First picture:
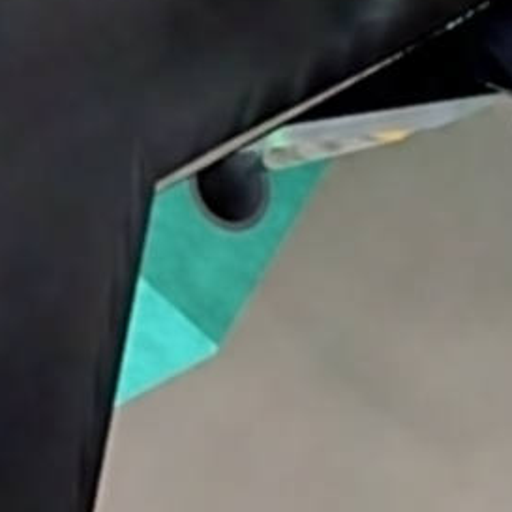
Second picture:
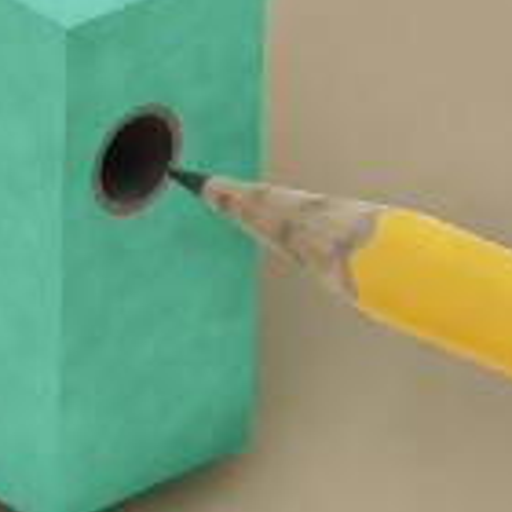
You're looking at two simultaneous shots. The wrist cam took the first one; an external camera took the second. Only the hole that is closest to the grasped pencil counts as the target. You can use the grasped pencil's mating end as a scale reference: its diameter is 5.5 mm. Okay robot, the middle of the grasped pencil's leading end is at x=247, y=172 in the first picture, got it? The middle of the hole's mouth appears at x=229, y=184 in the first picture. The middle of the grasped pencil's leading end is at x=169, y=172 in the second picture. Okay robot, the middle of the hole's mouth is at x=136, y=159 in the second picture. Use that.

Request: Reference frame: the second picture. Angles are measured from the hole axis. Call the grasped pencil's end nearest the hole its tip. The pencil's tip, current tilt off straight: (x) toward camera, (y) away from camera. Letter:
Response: y
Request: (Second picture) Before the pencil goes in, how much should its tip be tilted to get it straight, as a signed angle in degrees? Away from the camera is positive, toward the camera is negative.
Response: -2°
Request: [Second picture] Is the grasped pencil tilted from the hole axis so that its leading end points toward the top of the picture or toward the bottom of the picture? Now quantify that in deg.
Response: down, 5 degrees
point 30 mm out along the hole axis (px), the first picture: x=462, y=47
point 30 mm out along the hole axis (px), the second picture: x=461, y=339
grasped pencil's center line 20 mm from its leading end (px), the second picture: x=392, y=264
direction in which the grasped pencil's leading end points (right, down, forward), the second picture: [-0.72, -0.31, 0.62]
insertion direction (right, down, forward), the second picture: [-0.70, -0.40, 0.60]
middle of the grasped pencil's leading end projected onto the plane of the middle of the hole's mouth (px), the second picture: x=139, y=155
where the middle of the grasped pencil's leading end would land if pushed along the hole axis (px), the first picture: x=226, y=185
